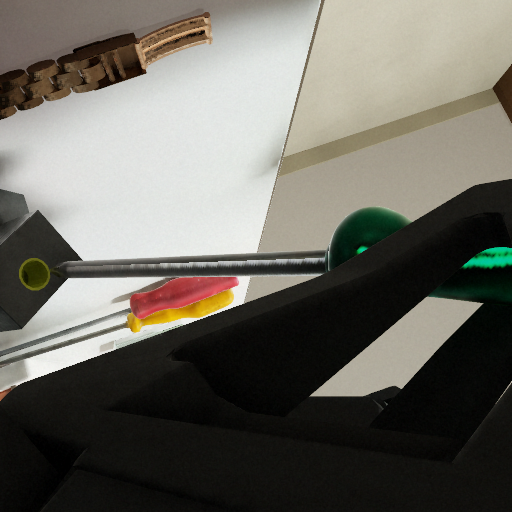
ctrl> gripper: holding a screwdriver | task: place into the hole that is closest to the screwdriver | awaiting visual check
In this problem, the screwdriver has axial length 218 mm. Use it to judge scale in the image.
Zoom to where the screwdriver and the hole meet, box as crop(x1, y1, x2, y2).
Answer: crop(0, 230, 100, 330)
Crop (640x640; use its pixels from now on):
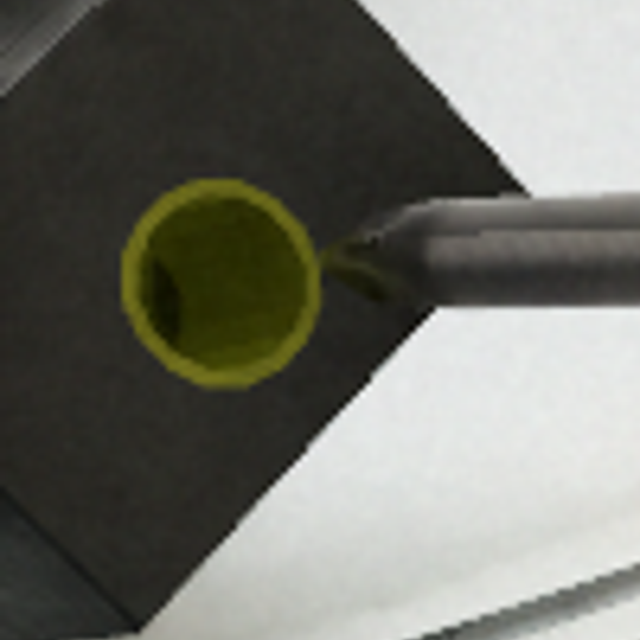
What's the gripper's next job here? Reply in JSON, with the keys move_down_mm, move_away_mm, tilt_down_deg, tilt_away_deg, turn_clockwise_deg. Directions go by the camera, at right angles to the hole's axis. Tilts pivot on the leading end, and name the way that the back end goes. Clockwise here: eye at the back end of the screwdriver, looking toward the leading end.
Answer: {"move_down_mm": 0.0, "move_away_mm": 0.0, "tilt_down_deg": -6, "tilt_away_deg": 3, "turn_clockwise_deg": 0}
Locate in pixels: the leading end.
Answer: (319, 259)
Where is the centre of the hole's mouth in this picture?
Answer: (223, 282)
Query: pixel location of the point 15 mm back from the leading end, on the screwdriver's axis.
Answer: (464, 254)
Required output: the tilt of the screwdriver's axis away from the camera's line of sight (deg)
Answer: 27
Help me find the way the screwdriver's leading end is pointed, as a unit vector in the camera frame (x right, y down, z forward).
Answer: [-0.72, 0.03, 0.69]
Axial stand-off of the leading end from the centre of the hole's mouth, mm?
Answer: 11 mm
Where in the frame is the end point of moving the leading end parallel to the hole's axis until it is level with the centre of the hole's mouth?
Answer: (222, 283)
